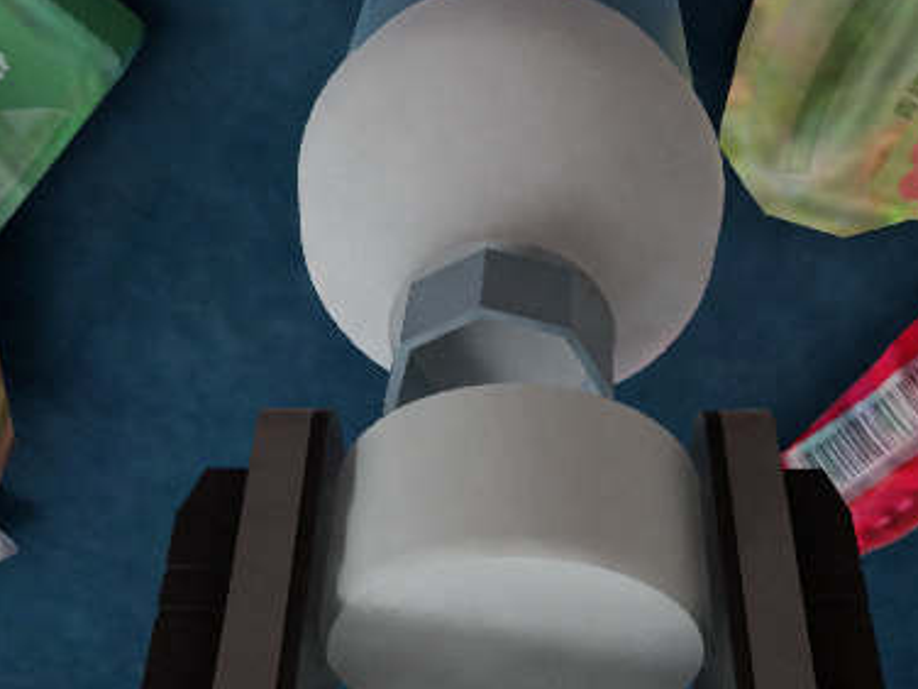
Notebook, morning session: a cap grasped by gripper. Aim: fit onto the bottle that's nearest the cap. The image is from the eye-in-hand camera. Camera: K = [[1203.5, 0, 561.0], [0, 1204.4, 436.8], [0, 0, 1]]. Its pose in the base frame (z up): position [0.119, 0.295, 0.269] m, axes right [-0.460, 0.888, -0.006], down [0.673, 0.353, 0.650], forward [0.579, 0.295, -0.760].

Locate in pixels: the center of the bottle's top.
(497, 403)

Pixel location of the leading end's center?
(519, 502)

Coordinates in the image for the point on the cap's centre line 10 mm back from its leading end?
(517, 588)

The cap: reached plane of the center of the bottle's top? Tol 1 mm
No

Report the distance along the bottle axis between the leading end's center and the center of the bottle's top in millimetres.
35 mm

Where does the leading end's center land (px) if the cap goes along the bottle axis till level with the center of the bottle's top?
(529, 302)

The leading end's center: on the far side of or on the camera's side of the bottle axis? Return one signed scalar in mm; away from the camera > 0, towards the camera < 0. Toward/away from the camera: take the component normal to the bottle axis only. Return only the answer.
-16

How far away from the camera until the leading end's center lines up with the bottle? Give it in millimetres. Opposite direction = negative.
16

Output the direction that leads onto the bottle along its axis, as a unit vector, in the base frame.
[0.00, 0.00, -1.00]

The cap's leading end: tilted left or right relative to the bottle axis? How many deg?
1° left

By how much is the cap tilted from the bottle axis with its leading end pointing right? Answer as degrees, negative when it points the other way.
-1

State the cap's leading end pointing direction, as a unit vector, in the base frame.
[-0.16, -0.09, -0.98]

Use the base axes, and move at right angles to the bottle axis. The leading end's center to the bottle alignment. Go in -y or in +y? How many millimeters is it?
3 mm +y

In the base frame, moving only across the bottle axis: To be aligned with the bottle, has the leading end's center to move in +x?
Yes

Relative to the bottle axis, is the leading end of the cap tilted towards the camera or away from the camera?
Towards

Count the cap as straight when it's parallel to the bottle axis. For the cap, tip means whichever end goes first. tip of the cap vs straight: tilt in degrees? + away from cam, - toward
-11°
